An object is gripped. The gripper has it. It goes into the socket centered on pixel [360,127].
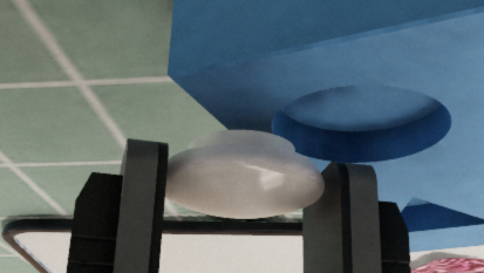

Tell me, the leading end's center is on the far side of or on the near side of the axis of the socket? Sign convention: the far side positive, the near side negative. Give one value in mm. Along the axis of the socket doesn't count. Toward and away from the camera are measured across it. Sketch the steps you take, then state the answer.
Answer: Leading end at (242, 149), socket at (360, 127)
Gap along the axis ≈ 5.4 mm
Pushed straight in, it lands at (243, 123)
Its miss has a component of 4.7 px to the near side
Scale that way ≈ 2.36 px/mm
Offset = 4.7 / 2.36 = 2.0 mm
=> -2.0
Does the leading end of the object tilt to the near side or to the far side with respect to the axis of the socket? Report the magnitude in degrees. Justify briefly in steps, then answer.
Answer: If it were straight, the object would be seen about 66° from end-on
It's seen about 69° from end-on
Its back end leans 69 - 66 = 3° to the far side, so its leading end points to the near side
=> Near side, 3°
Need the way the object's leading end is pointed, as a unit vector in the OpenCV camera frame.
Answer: [0.02, -0.92, 0.38]
